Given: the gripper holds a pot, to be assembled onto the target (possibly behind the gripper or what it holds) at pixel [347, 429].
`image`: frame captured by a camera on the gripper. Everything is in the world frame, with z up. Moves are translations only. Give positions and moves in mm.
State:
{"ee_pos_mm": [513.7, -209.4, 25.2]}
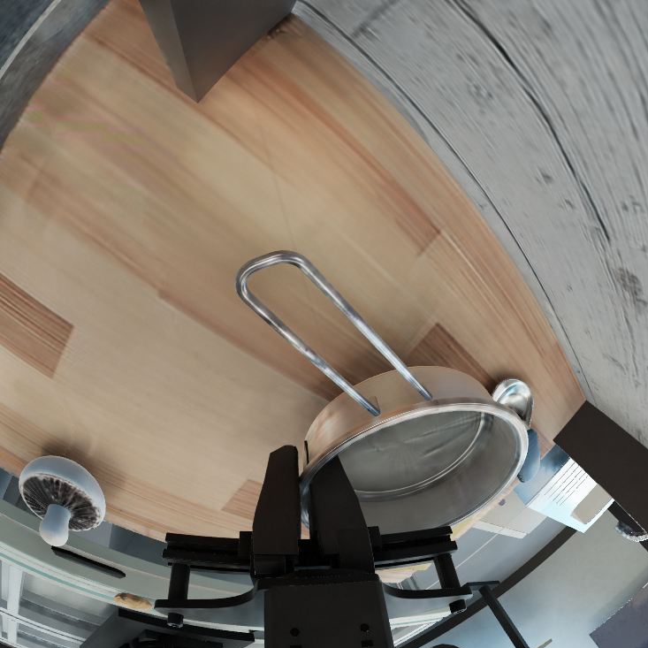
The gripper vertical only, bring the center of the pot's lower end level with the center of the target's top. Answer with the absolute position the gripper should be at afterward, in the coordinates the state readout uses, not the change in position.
[513.7, -209.4, 2.9]

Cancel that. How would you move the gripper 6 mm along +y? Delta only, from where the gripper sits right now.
[0.0, 6.0, 0.0]
